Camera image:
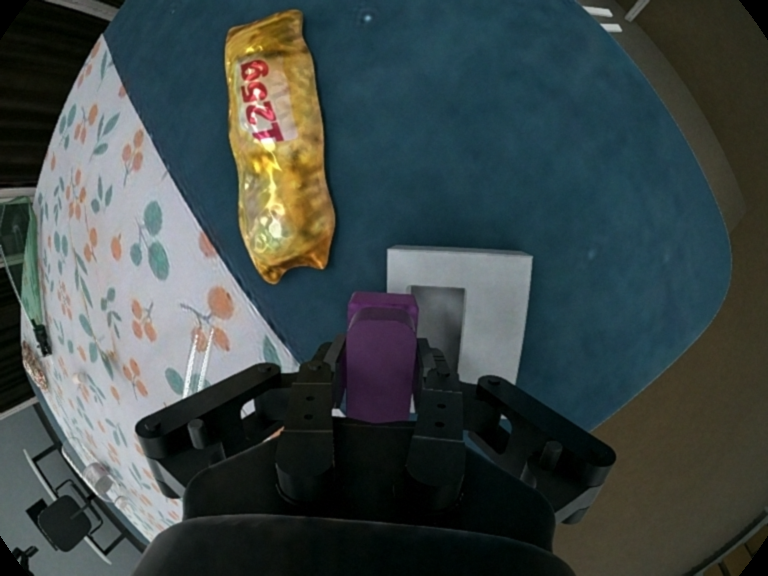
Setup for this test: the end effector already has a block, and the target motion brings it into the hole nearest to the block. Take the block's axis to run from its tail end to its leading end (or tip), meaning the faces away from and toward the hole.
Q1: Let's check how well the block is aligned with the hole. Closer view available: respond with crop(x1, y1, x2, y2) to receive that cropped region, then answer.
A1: crop(280, 200, 550, 470)
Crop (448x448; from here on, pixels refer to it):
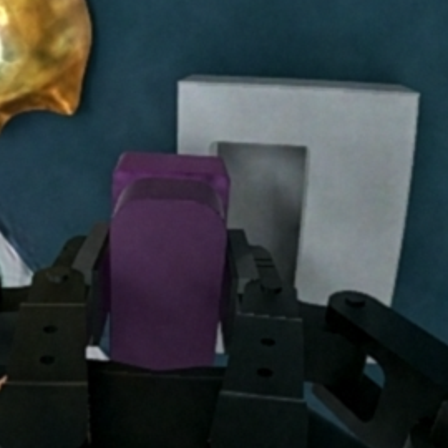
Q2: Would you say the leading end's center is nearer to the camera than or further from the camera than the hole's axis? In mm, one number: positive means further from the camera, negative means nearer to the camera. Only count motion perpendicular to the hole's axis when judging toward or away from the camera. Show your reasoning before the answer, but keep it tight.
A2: Leading end at (168, 249), hole at (254, 238)
Gap along the axis ≈ 11.8 mm
Pushed straight in, it lands at (175, 236)
Its miss has a component of 24.0 px further from the camera
Scale that way ≈ 2.75 px/mm
Offset = 24.0 / 2.75 = 8.7 mm
Answer: 8.7
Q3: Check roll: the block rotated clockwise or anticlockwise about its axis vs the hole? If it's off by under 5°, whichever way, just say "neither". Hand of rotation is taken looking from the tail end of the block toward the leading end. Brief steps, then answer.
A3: Across its leading end, its midline runs from (119, 247) to (217, 252)
Matched to the hole, that would run from (119, 248) to (217, 250)
So it's rolled about 2° clockwise
Answer: neither
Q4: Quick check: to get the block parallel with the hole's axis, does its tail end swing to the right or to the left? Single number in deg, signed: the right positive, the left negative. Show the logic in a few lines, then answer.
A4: Leading end at (168, 249)
30 mm back along its center line: (165, 296)
If it were straight, that would be at (144, 294)
The difference has a component of 20.9 px to the right
At about 3.77 px/mm, that's 20.9 / 3.77 = 5.5 mm
Its tail end leans asin(5.5 / 30) = 11° that way, so its leading end points to the left
Answer: -11
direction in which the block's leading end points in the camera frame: [0.02, -0.23, 0.97]
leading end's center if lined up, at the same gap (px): (252, 252)
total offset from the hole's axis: 26.5 mm
